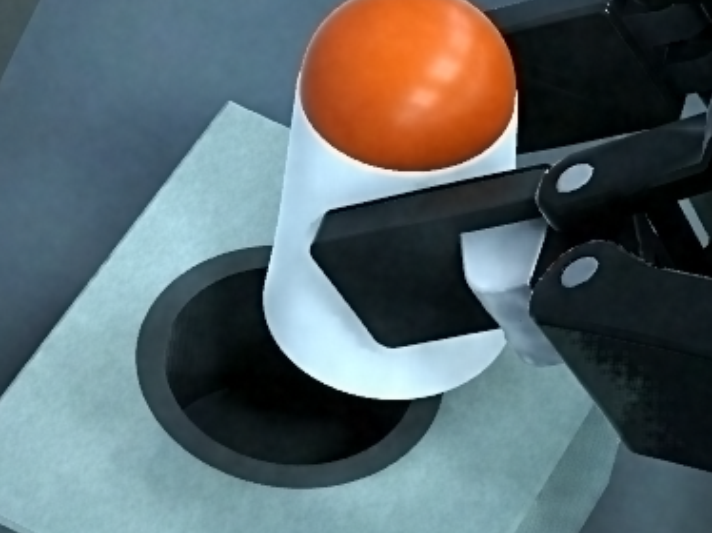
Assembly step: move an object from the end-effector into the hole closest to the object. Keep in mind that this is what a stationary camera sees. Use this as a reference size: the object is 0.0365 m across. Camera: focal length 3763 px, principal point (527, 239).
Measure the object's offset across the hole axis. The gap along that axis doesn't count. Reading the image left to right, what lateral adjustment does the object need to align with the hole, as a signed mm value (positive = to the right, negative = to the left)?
-12.6 mm
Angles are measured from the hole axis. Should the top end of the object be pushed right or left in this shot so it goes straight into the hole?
Right.
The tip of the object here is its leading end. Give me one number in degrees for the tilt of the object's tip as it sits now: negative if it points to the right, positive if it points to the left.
-4°
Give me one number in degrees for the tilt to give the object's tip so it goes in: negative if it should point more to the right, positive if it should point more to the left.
+4°
